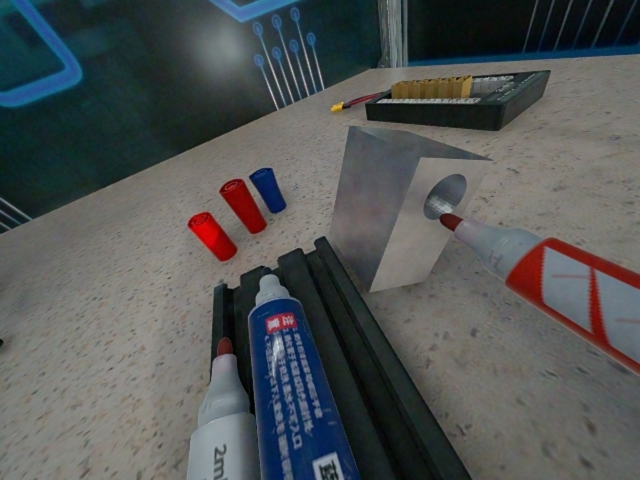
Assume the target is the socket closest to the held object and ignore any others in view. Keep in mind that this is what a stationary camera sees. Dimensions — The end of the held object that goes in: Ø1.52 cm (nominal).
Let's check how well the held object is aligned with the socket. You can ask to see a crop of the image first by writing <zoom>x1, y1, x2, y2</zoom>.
<zoom>360, 110, 640, 390</zoom>
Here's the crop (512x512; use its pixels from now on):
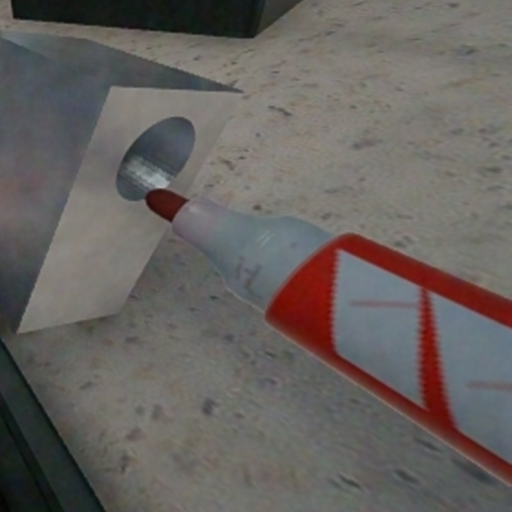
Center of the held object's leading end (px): (147, 194)
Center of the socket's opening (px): (155, 161)
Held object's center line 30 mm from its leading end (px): (341, 299)
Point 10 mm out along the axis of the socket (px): (203, 189)
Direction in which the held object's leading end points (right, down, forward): [-0.39, -0.52, 0.76]
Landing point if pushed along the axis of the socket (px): (141, 189)
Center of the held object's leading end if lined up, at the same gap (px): (162, 165)
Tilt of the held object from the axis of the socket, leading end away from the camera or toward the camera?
Toward
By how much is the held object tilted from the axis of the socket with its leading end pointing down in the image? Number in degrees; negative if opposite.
5
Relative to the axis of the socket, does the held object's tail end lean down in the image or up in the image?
Up
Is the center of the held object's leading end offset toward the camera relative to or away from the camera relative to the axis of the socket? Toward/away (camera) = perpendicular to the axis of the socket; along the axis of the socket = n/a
Away
